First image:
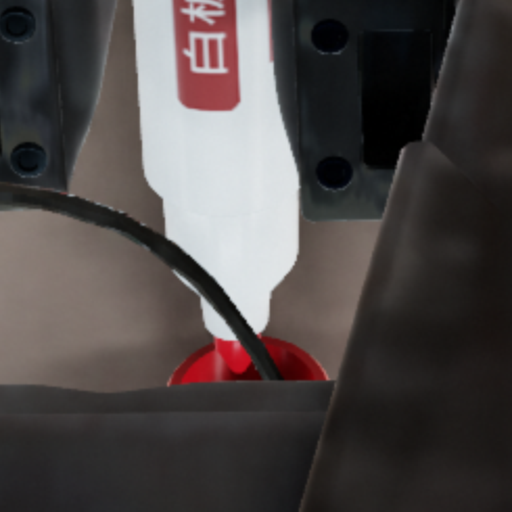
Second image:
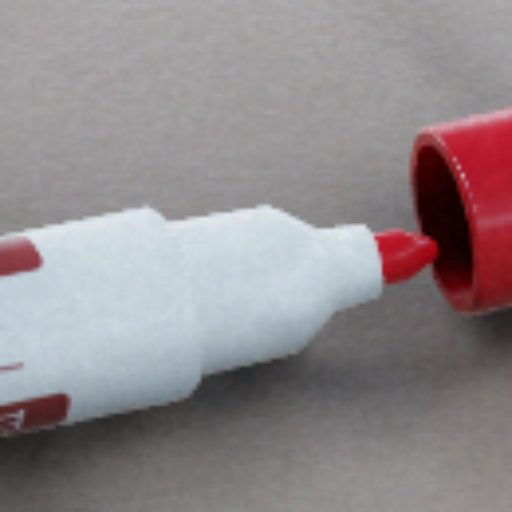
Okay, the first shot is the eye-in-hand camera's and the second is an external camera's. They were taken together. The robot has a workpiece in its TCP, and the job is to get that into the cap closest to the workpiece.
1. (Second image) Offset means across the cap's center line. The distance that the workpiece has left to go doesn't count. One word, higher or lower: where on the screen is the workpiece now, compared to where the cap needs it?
lower
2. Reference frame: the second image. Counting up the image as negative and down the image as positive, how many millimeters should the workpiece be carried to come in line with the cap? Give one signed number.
-2.0 mm
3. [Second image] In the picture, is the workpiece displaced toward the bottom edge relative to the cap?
Yes
